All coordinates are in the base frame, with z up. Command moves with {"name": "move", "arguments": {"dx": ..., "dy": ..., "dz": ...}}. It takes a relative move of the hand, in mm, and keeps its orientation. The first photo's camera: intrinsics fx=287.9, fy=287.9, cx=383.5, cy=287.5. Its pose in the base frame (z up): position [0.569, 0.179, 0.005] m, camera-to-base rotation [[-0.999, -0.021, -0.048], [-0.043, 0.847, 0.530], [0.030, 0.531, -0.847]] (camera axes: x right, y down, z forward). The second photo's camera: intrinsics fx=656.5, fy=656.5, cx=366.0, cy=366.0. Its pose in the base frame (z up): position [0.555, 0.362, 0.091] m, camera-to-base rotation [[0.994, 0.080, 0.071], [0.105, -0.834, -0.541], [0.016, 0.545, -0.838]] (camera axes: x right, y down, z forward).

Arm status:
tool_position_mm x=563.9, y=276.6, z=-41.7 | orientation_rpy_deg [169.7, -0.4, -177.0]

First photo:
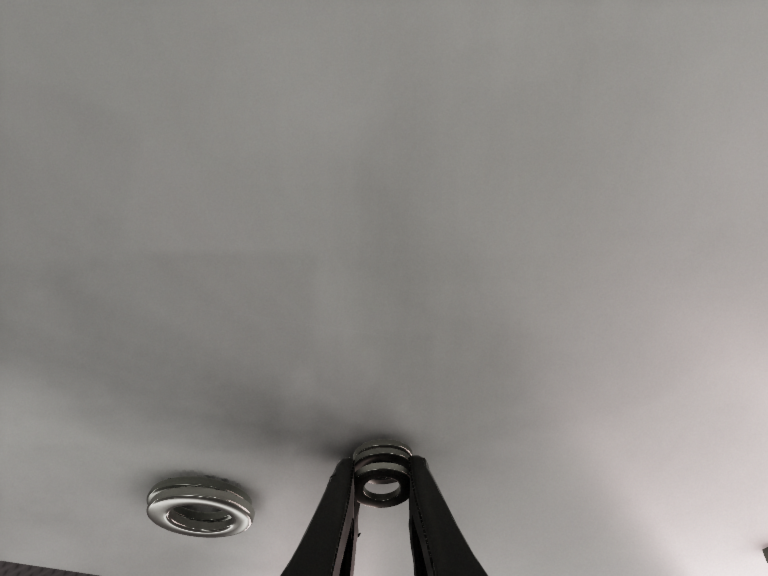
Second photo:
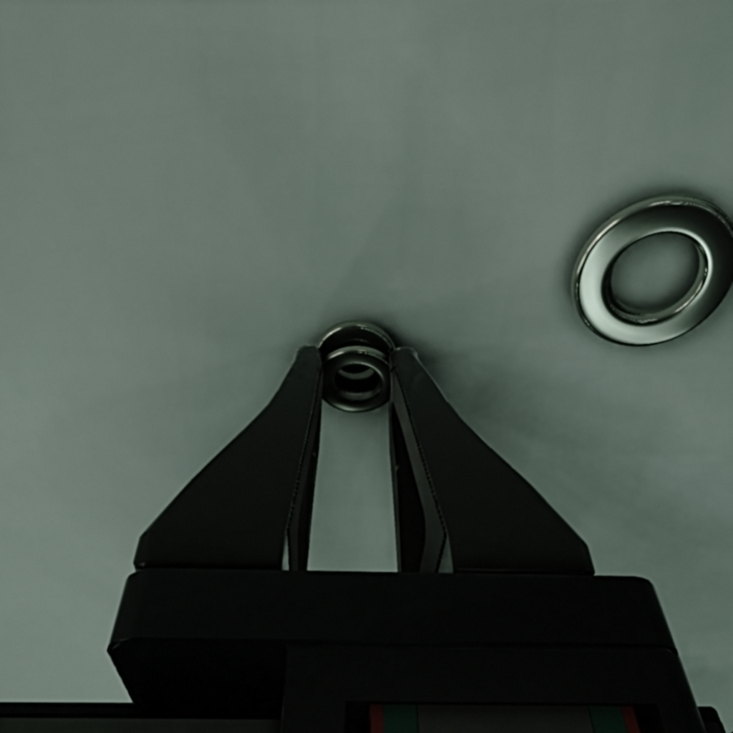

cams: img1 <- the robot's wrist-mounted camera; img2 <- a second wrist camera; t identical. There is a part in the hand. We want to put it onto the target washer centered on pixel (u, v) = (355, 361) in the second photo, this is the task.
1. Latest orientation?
[169.7, -0.4, -177.0]

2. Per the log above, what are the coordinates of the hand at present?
x=563.9, y=276.6, z=-41.7

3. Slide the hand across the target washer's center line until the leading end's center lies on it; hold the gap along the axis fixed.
{"name": "move", "arguments": {"dx": -0.4, "dy": 1.9, "dz": 0.0}}
